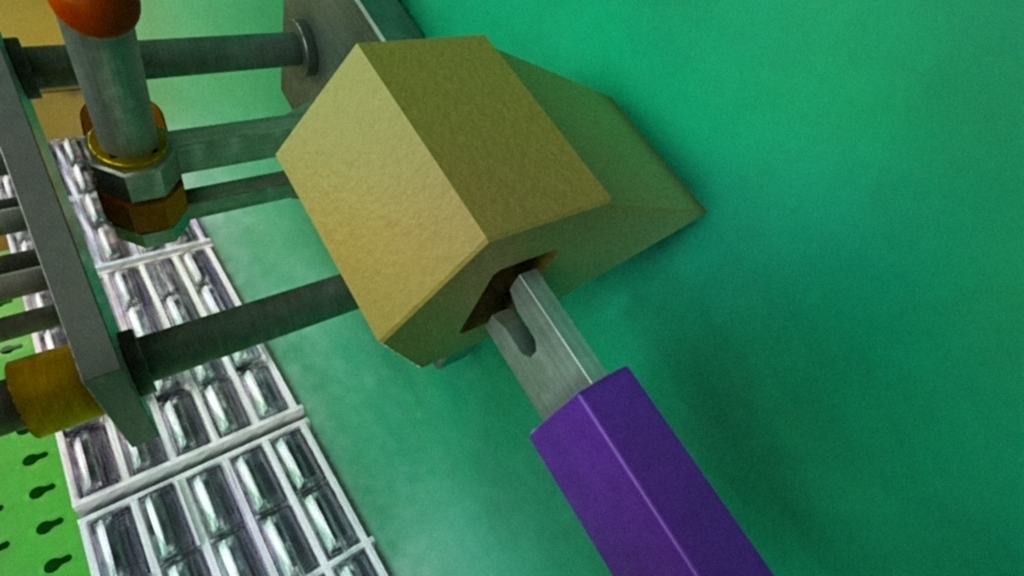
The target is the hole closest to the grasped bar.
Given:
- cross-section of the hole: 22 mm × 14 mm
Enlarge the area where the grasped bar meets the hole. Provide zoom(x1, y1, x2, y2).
zoom(360, 76, 860, 576)
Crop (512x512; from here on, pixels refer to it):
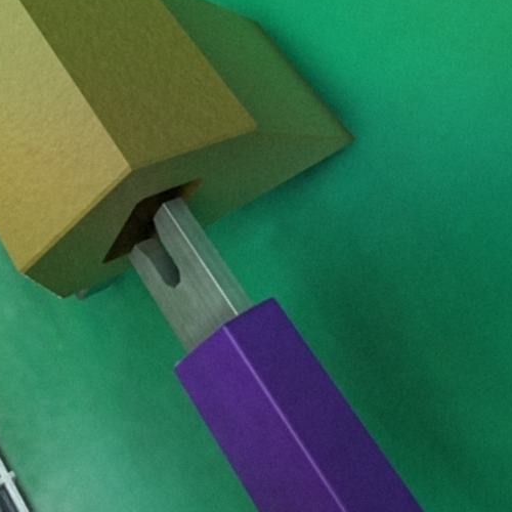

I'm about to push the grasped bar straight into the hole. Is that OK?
Yes. It's lined up and straight, so push it straight in.
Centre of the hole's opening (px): [150, 222]
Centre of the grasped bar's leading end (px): [152, 228]
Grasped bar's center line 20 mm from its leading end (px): [216, 326]
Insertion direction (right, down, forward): [-0.53, -0.80, 0.30]
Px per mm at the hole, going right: 5.7
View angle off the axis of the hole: 73 degrees
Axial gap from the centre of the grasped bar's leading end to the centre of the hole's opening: 1.1 mm
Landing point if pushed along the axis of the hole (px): [149, 223]
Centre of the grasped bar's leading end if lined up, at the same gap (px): [153, 227]
